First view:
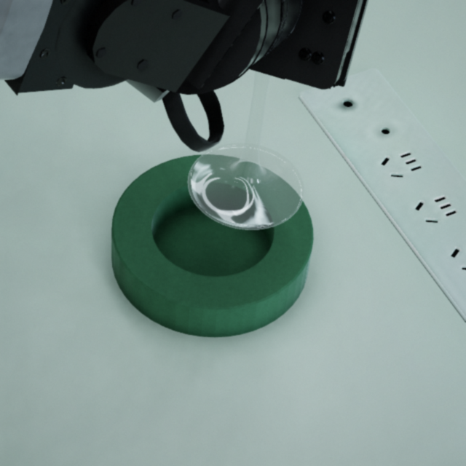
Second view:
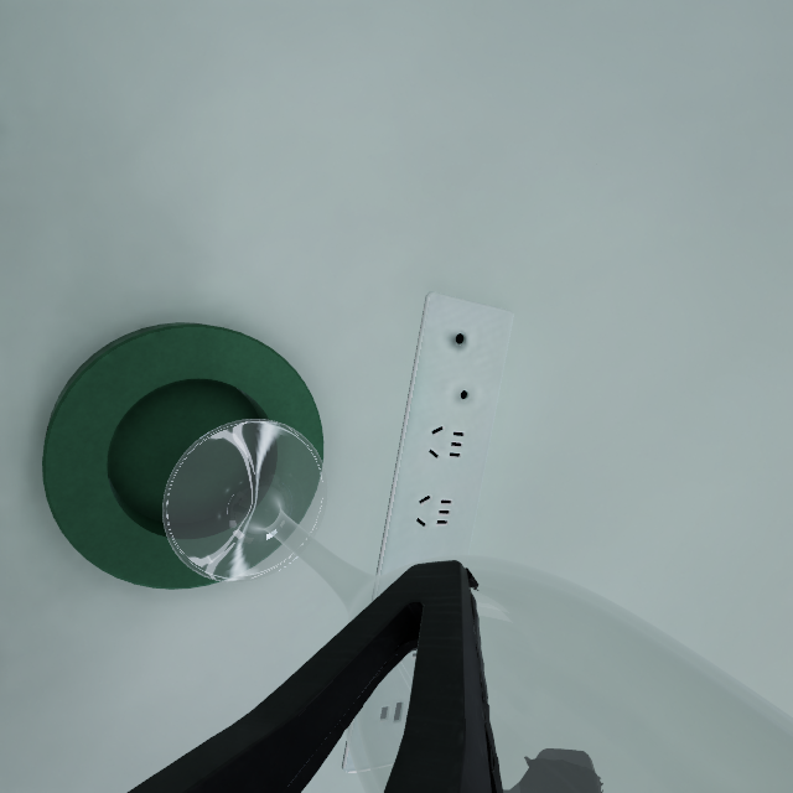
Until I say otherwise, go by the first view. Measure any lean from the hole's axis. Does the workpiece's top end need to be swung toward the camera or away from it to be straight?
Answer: The top end needs to be swung toward the camera.
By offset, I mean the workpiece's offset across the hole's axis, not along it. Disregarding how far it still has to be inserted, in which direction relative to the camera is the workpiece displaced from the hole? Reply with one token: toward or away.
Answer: away
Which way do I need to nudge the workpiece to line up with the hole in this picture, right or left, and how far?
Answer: Left, 16.7 mm
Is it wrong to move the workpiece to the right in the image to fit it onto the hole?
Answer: Yes
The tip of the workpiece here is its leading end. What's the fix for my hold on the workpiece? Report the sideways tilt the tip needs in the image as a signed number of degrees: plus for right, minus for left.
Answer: 2°
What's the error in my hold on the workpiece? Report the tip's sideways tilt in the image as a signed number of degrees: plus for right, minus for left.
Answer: -2°
